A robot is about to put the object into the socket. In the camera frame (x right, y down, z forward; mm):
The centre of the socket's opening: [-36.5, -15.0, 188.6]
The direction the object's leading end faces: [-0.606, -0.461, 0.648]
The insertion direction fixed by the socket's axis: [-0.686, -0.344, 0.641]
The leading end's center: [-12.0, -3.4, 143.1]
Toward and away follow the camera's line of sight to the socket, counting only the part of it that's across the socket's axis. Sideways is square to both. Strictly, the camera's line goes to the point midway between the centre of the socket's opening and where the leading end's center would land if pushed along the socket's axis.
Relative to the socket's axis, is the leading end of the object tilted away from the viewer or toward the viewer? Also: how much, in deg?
Away, 1 deg
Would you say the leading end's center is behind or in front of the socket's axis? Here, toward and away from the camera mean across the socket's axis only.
In front
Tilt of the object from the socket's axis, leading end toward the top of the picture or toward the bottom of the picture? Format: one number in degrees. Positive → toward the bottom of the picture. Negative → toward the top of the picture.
-8
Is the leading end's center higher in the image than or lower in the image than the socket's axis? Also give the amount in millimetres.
0 mm
